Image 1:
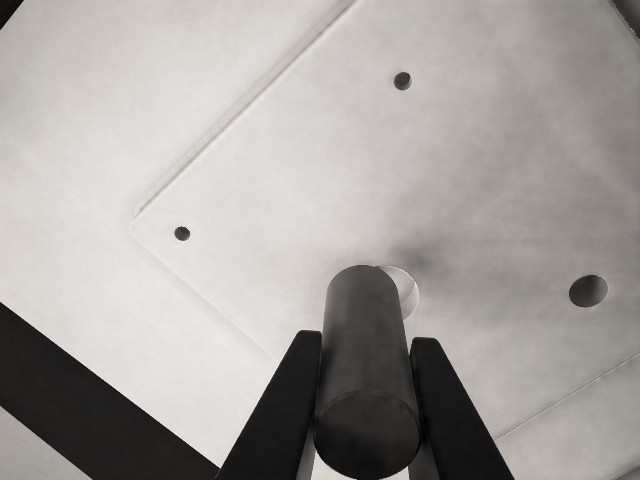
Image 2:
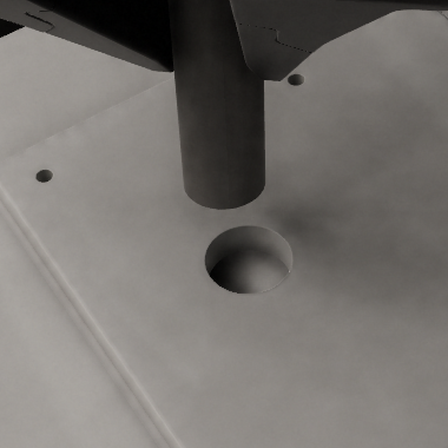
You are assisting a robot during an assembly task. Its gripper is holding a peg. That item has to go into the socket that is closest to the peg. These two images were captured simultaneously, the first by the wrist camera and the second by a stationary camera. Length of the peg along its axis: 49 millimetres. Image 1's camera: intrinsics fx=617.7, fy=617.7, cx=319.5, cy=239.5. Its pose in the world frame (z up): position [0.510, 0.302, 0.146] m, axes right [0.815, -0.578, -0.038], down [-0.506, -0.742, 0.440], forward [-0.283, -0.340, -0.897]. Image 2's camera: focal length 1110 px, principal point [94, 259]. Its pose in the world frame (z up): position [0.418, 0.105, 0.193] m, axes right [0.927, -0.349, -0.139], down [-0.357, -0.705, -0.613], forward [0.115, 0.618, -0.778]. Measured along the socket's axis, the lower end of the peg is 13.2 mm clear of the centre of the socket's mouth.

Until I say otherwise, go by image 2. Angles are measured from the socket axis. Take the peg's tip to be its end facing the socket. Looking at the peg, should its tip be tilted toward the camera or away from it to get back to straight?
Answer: away
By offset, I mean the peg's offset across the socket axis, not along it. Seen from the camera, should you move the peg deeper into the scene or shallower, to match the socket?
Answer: Shallower
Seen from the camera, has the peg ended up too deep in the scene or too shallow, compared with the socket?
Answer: Too deep
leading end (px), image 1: [362, 297]
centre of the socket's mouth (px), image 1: [383, 296]
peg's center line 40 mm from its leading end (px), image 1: [365, 402]
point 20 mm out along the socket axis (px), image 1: [388, 345]
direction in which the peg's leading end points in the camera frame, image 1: [0.05, -0.33, 0.94]
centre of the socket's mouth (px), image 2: [248, 258]
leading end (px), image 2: [224, 183]
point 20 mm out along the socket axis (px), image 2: [245, 192]
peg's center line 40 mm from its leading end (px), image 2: [215, 8]
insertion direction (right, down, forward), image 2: [0.14, 0.61, 0.78]
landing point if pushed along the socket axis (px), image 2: [227, 226]
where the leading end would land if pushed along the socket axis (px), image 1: [360, 269]
